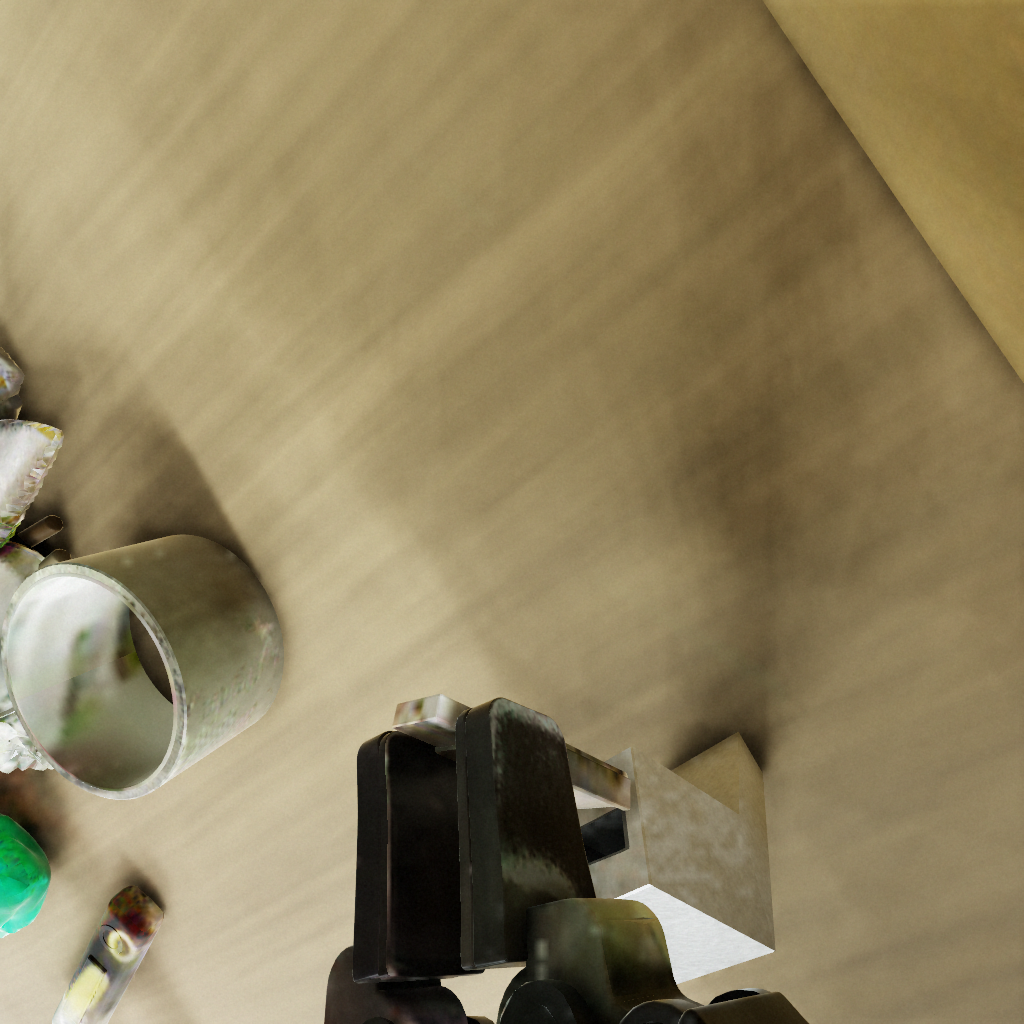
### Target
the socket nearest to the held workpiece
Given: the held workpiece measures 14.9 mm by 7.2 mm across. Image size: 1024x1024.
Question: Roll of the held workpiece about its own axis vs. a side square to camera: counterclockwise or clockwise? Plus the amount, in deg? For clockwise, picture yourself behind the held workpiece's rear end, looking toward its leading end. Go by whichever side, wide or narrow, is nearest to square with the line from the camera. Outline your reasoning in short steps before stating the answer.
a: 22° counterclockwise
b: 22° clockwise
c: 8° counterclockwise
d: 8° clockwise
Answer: Across its leading end, its midline runs from (601,812) to (602,776)
Square to the camera, that would run from (596,811) to (607,777)
So it's rolled about 22° counterclockwise
Answer: a
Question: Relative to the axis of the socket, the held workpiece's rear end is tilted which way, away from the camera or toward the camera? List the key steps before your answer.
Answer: If it were straight, the held workpiece would be seen about 49° from end-on
It's seen about 38° from end-on
Its rear end leans 49 - 38 = 11° toward the camera, so its leading end points away from the camera
Answer: toward
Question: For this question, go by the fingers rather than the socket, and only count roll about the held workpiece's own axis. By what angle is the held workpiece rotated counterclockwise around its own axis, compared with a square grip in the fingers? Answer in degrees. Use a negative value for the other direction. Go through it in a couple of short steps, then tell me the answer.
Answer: Across its leading end, its midline runs from (601,812) to (602,776)
Square in the fingers, that would run from (604,811) to (598,777)
So it's rolled about 15° clockwise
Answer: -15
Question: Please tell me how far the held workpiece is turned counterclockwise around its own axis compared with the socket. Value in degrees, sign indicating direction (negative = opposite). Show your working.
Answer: Across its leading end, its midline runs from (601,812) to (602,776)
Matched to the socket, that would run from (605,811) to (598,778)
So it's rolled about 16° clockwise
Answer: -16
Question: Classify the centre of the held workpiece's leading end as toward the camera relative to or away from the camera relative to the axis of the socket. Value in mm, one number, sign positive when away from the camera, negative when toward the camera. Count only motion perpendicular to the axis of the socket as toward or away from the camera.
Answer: +0.3
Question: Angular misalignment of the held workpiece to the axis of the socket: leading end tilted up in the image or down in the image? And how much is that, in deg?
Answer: up, 4°
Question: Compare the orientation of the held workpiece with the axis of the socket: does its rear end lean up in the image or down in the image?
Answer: down
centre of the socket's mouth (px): (594,841)
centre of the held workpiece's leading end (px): (601,794)
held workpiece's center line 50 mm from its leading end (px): (430,718)
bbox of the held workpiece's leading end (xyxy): [573, 774, 630, 810]
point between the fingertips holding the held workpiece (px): (459,721)
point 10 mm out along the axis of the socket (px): (561,823)
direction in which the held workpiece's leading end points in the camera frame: [0.67, 0.50, 0.55]
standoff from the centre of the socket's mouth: 3.1 mm
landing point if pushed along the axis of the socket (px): (611,800)
